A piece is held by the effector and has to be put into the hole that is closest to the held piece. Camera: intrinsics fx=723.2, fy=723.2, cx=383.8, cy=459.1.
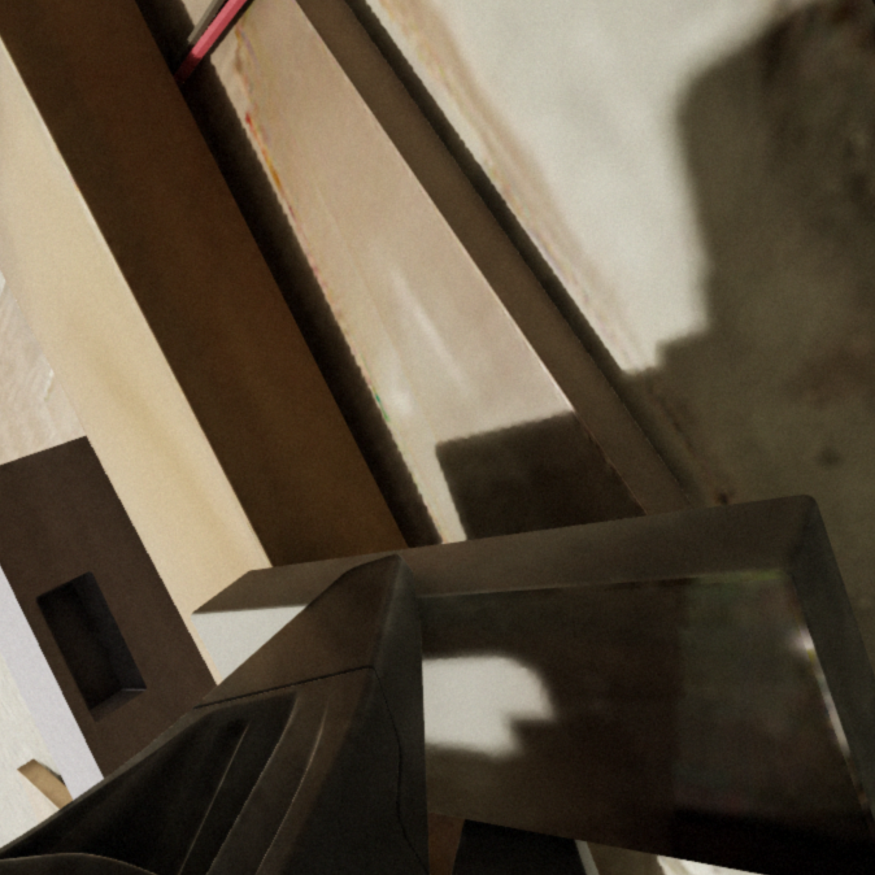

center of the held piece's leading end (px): [262, 675]
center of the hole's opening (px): [93, 645]
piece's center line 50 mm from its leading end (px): [443, 680]
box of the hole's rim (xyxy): [34, 570, 147, 723]
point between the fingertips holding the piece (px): [465, 669]
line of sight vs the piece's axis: 37°
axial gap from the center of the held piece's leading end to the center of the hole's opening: 97 mm
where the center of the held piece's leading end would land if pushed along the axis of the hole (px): [89, 677]
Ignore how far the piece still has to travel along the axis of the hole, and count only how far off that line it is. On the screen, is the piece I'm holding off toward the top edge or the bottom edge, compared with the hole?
bottom
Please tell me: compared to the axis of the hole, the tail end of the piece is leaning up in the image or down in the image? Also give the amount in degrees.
down, 1°
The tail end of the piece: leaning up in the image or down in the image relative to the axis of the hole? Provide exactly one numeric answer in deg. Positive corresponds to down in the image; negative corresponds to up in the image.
1
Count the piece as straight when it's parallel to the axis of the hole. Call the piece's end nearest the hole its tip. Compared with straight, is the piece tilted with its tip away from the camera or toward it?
It's tilted with its tip toward the camera.
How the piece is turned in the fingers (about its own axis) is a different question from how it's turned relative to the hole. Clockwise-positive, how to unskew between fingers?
-16°
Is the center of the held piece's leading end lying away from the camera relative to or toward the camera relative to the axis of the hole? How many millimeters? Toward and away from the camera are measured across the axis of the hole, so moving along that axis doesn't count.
toward, 1 mm
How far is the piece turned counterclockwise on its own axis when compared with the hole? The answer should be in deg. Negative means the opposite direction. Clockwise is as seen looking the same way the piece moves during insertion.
5
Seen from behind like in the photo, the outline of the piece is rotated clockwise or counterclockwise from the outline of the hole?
counterclockwise
